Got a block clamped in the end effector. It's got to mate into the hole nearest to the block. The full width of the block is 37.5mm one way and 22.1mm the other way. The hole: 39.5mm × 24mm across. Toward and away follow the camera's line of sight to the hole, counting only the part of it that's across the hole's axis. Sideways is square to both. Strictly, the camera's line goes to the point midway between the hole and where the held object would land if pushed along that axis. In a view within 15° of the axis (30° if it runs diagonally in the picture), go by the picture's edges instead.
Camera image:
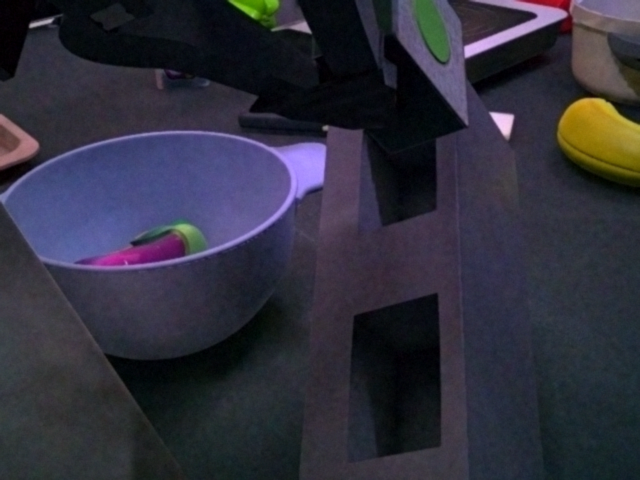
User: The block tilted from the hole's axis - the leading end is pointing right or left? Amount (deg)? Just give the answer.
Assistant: Right, 3°

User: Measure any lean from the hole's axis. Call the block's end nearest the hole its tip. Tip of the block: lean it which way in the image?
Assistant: Left

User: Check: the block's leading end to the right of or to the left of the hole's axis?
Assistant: Right

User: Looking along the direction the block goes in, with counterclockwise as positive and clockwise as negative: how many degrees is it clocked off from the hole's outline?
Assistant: -2°

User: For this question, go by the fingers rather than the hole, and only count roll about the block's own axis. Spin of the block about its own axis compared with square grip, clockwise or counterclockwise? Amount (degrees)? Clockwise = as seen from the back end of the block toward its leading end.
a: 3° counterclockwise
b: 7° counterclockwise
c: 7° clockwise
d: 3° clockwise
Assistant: a

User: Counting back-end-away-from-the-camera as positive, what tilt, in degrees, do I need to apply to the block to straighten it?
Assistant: 5 degrees

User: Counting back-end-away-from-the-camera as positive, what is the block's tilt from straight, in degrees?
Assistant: -5 degrees
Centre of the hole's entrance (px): (397, 167)
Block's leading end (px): (428, 87)
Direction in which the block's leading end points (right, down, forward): [0.55, 0.45, 0.71]
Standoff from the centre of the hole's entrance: 17 mm
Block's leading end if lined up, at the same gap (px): (367, 129)
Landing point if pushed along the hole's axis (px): (455, 127)
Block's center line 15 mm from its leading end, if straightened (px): (401, 49)
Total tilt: 6°
